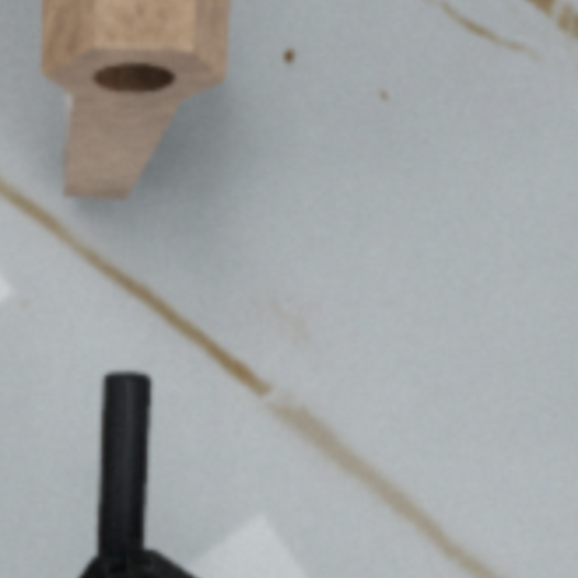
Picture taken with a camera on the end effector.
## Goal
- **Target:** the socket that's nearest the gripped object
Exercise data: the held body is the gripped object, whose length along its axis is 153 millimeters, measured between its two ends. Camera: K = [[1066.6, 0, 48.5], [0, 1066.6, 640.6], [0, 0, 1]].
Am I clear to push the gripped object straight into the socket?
No. Shift the gripped object 2 mm further from the camera. Then push it straight in.
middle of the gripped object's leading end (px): (127, 373)
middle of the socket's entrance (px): (133, 78)
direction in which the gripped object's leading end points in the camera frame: [0.03, -0.98, -0.19]
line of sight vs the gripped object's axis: 86.9°
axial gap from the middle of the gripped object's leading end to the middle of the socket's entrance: 33 mm
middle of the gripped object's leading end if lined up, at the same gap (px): (122, 374)
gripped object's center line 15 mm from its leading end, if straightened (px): (122, 500)
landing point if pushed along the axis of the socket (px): (138, 71)
